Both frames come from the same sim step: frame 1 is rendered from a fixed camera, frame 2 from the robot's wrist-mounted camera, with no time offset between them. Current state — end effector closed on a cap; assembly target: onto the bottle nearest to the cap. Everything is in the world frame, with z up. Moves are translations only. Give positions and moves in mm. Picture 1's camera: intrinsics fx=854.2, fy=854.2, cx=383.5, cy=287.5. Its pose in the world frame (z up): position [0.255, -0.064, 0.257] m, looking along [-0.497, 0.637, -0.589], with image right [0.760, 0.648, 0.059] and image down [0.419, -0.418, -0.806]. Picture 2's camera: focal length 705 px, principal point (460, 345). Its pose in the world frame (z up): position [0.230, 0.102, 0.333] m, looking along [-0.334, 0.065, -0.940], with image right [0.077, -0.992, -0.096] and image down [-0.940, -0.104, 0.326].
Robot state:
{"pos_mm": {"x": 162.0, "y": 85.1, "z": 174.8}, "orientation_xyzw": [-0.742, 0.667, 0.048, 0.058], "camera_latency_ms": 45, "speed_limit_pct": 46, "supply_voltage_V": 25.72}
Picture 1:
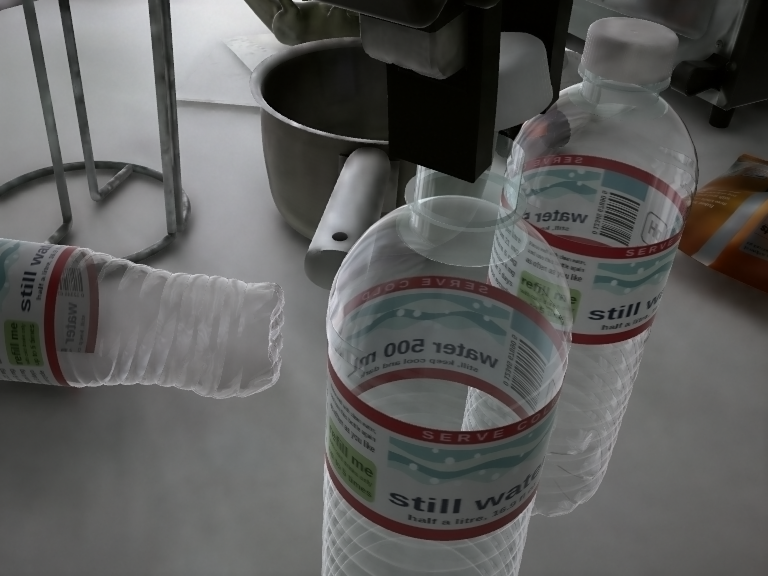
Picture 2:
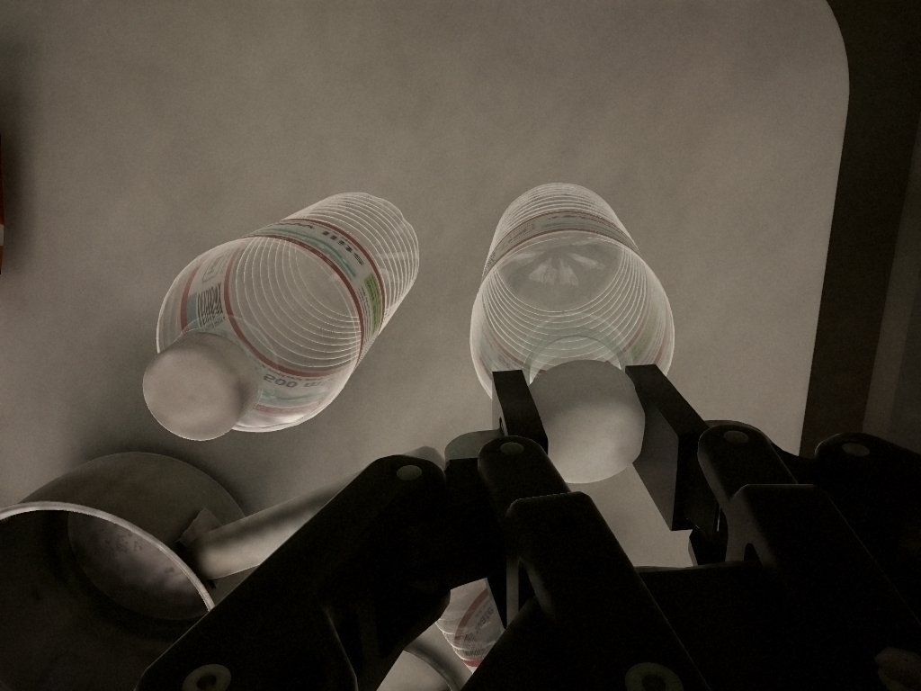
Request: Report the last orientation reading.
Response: [-0.742, 0.667, 0.048, 0.058]
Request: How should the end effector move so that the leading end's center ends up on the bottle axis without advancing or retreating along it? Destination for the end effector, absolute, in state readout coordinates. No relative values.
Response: {"x": 160.1, "y": 84.1, "z": 174.8}
